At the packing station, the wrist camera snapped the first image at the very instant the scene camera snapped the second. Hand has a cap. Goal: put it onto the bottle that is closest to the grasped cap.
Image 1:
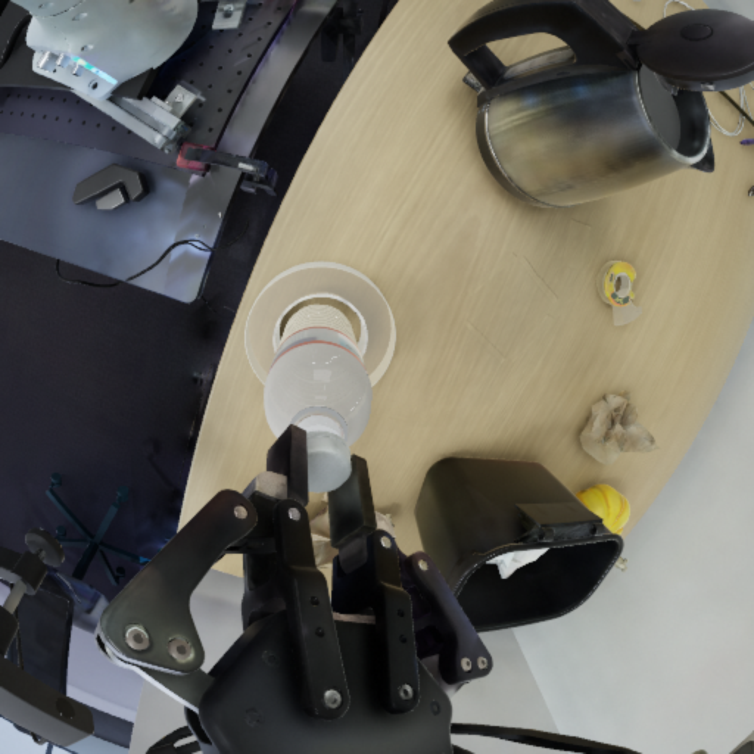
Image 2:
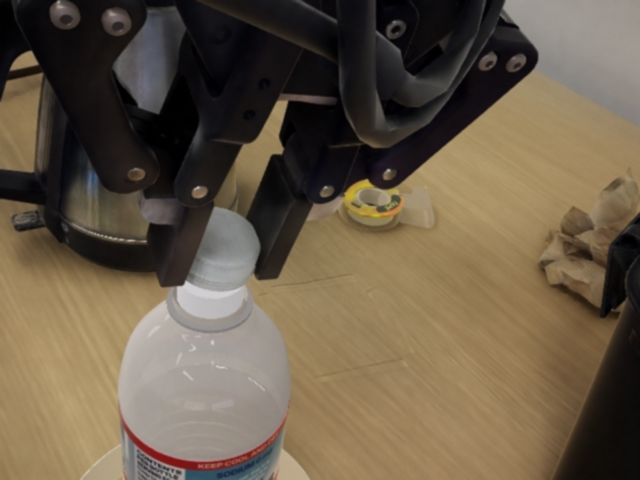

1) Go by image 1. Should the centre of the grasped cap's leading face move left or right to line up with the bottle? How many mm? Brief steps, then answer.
Leading end at (318, 454), bottle at (318, 446)
Gap along the axis ≈ 7.0 mm
Pushed straight on, it lands at (318, 445)
Its miss has a component of 0.0 px right
Scale that way ≈ 2.2 px/mm
Offset = 0.0 / 2.2 = 0.0 mm
So: 0.0 mm
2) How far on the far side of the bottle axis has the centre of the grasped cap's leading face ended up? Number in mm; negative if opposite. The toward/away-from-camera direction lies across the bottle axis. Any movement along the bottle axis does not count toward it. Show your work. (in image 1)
Image 1: leading end at (318, 454), bottle at (318, 446)
Image 2: leading end at (212, 259), bottle at (211, 275)
Let g be the gap along the axis, d the offset away from image 1's camera, and s the offset to the right in image 1
s ≈ 0.0 mm
In image 1 it looks 3.6 mm out along the axis: 0.53 g + 0.85 d = 3.6
In image 2 it looks 5.3 mm out along the axis: 0.76 g - 0.39 d + 0.53 s = 5.3
Solving: g = 6.9 mm, d = -0.1 mm
So: -0.1
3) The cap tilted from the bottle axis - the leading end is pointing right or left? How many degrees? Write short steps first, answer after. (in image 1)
Leading end at (318, 454)
10 mm back along its center line: (319, 471)
If it were straight, that would be at (318, 467)
The difference has a component of 1.1 px right
At about 2.4 px/mm, that's 1.1 / 2.4 = 0.5 mm
Its rear end leans asin(0.5 / 10) = 3° that way, so its leading end points left
So: left, 3°
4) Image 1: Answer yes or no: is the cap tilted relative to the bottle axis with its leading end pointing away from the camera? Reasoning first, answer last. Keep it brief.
If it were straight, the cap would be seen about 33° from end-on
It's seen about 45° from end-on
Its rear end leans 45 - 33 = 12° away from the camera, so its leading end points toward the camera
So: no
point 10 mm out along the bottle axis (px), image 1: (318, 458)
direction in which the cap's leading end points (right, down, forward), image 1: [-0.17, -0.55, 0.82]
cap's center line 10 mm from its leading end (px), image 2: (219, 237)
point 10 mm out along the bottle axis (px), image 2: (212, 252)
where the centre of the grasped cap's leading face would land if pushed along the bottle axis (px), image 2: (211, 275)
